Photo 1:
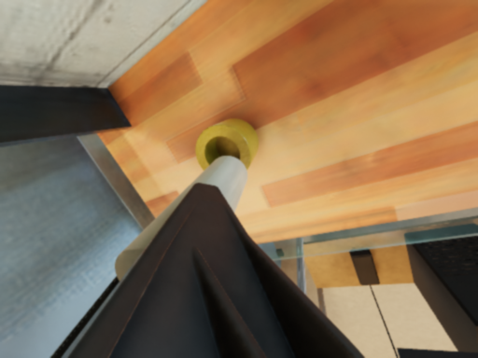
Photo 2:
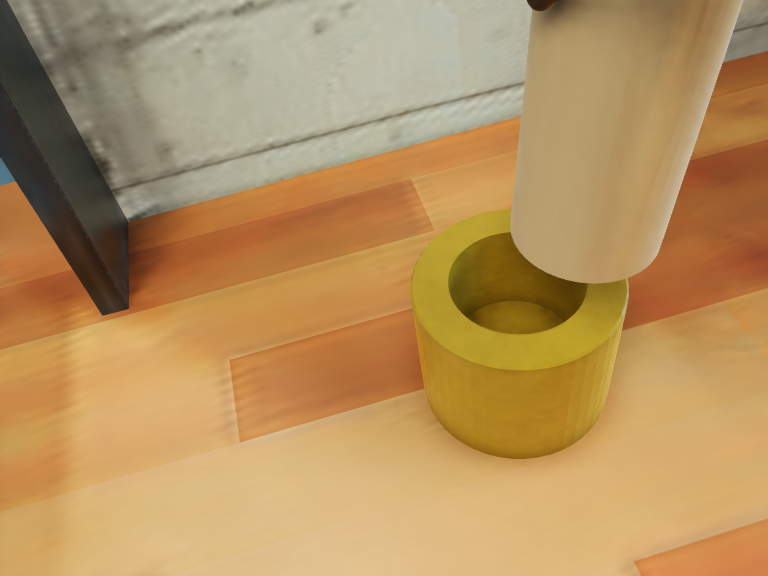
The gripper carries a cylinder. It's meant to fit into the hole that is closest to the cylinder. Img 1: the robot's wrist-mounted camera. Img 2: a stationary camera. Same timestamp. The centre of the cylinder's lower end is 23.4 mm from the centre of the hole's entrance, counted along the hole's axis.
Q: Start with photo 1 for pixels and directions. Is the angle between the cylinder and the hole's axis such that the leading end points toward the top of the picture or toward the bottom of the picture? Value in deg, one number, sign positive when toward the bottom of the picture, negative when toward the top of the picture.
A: 1

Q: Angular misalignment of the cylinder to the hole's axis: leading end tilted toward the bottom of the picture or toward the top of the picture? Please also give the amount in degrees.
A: down, 1°

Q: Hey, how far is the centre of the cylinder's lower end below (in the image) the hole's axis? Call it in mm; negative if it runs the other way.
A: 6.5

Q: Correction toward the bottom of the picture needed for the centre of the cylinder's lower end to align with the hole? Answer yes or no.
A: no

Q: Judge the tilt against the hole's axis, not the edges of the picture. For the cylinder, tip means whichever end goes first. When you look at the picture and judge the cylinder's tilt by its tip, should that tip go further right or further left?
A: The tip should go further right.

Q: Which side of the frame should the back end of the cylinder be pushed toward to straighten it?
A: Left

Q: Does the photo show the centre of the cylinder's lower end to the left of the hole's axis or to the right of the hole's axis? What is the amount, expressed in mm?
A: right, 13.2 mm
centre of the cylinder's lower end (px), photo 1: (228, 174)
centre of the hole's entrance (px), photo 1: (222, 155)
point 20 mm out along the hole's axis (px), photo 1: (213, 162)
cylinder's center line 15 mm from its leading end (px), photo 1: (222, 182)
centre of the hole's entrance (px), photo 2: (516, 279)
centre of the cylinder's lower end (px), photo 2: (584, 230)
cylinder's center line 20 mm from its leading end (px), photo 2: (601, 148)
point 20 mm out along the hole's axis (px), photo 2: (518, 217)
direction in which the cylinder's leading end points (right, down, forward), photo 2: [0.07, 0.66, 0.75]
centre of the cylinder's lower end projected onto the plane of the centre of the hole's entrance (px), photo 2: (574, 305)
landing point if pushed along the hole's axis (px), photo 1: (236, 163)

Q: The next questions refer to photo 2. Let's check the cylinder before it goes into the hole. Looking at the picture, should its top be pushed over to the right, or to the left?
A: Left

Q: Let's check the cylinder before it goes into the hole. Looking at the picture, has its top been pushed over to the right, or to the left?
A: Right

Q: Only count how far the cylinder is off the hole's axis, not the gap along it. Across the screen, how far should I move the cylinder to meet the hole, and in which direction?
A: 13.3 mm to the left

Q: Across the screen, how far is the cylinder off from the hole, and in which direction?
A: 13.3 mm to the right
